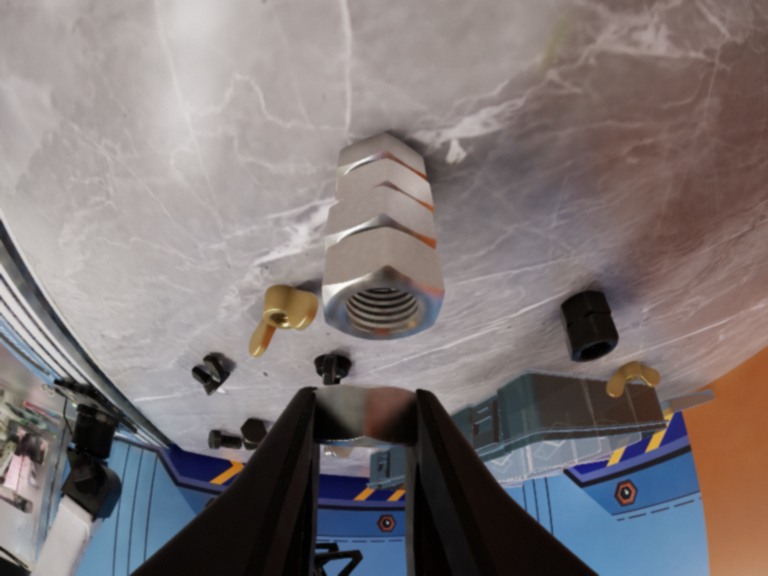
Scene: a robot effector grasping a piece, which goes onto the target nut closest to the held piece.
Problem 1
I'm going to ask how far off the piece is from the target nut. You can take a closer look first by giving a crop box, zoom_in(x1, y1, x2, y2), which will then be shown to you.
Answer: zoom_in(210, 230, 490, 510)
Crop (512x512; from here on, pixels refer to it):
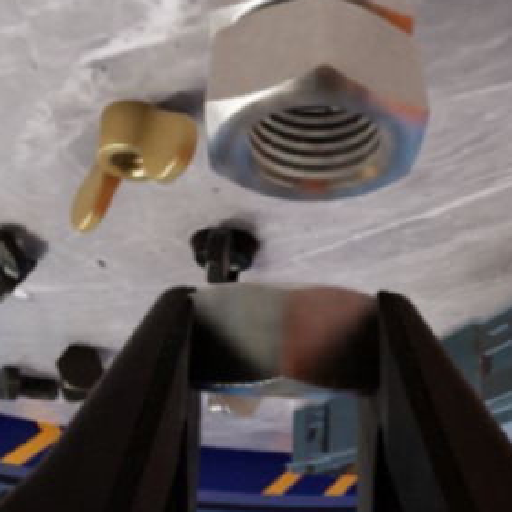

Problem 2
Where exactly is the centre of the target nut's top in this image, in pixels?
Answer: [312, 153]

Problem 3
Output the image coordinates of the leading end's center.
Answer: [285, 299]

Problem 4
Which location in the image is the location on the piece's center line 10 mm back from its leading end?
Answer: [283, 380]

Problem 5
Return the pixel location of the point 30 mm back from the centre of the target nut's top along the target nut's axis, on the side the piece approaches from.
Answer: [313, 439]

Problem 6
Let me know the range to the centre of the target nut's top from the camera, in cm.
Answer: 6.8 cm

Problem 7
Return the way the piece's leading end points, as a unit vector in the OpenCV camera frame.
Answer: [0.02, -0.88, 0.47]

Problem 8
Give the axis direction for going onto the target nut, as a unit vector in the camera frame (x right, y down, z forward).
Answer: [0.00, -0.79, 0.61]

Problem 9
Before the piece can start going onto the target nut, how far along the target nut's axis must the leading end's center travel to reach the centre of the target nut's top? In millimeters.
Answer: 10.5 mm

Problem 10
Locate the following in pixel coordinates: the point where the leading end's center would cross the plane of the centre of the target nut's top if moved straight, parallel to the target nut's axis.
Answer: [287, 224]

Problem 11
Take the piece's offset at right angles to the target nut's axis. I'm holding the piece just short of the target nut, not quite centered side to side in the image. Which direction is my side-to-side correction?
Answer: Rightward.

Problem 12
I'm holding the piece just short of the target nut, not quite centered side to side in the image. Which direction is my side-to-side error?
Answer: Leftward.

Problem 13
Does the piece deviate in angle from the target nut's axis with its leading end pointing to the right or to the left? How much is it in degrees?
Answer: 1° right

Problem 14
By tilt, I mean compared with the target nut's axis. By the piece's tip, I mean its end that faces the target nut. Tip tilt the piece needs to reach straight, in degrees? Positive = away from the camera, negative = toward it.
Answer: +10°

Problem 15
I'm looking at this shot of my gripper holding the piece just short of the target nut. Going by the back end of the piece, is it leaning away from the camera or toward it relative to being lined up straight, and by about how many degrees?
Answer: Away from the camera, 10°

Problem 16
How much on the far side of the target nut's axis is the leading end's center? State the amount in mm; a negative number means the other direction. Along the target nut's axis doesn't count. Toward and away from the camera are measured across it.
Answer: 16.8

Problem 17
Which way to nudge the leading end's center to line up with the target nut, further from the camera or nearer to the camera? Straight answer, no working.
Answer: Nearer
